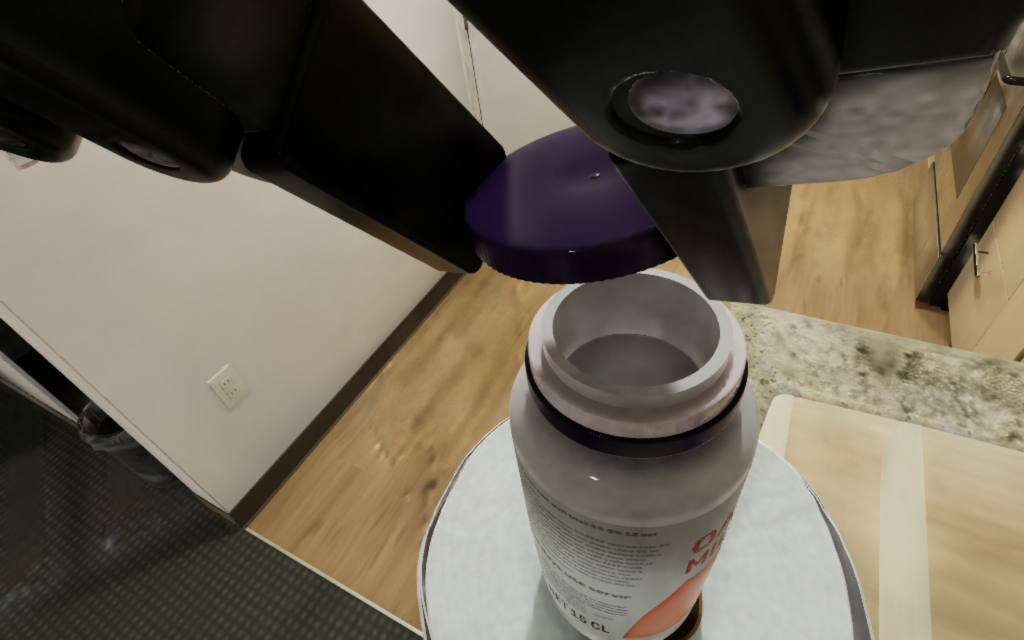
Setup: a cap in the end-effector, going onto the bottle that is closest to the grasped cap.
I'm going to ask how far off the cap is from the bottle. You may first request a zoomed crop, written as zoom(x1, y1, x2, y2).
zoom(370, 40, 860, 530)
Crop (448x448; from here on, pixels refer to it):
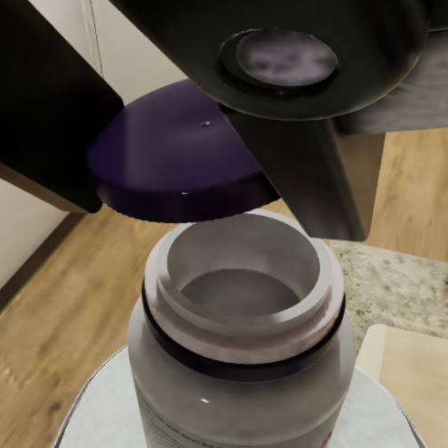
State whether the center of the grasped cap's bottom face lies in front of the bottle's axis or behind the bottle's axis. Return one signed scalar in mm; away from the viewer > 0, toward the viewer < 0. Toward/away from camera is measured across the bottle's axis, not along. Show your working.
Bottom at (207, 148), bottle at (241, 258)
Gap along the axis ≈ 23.2 mm
Pushed straight on, it lands at (207, 253)
Its miss has a component of 3.5 px away from the viewer
Scale that way ≈ 3.66 px/mm
Offset = 3.5 / 3.66 = 1.0 mm
Answer: 1.0
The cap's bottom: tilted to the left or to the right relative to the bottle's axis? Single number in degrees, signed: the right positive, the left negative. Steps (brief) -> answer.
Bottom at (207, 148)
10 mm back along its center line: (195, 88)
If it were straight, that would be at (206, 88)
The difference has a component of 11.2 px to the left
At about 6.97 px/mm, that's 11.2 / 6.97 = 1.6 mm
Its upper end leans asin(1.6 / 10) = 9° that way, so its bottom points to the right
Answer: 9
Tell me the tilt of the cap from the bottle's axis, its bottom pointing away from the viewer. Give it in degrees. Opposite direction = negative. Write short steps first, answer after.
If it were straight, the cap would be seen about 58° from end-on
It's seen about 61° from end-on
Its upper end leans 61 - 58 = 3° away from the viewer, so its bottom points toward the viewer
Answer: -3
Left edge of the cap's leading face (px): (96, 166)
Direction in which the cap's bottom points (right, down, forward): [0.27, 0.74, 0.62]
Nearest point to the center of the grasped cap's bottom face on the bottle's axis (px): (247, 151)
